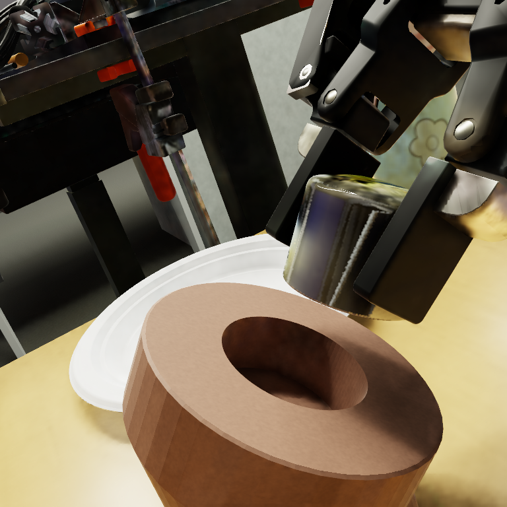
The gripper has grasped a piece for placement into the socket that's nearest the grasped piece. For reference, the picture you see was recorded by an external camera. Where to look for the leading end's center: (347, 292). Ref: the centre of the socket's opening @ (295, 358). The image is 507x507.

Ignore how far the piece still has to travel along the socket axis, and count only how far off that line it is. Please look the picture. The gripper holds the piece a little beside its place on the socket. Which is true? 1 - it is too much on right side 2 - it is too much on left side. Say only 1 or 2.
1

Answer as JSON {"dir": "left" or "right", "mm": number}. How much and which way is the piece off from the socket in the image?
{"dir": "right", "mm": 6.7}

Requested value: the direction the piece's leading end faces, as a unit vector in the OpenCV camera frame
[-0.23, 0.94, 0.25]

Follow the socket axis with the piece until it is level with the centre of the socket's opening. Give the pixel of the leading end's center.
(322, 352)

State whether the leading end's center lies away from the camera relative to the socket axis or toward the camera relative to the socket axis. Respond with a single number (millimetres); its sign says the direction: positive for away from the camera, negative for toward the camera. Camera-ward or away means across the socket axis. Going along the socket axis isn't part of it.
10.1

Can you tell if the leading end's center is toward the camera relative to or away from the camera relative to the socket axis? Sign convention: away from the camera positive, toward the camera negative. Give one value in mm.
10.1

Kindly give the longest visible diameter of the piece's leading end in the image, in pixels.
138 px

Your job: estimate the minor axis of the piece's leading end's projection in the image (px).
38 px

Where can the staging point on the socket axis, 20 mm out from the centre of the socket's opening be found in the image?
(319, 298)

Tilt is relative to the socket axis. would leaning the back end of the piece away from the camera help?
no

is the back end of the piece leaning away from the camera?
yes

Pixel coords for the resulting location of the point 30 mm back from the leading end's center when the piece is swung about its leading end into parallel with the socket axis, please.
(388, 196)

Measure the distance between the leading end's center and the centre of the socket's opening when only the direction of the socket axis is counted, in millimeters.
20.8 mm

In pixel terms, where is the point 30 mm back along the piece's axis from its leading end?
(377, 191)
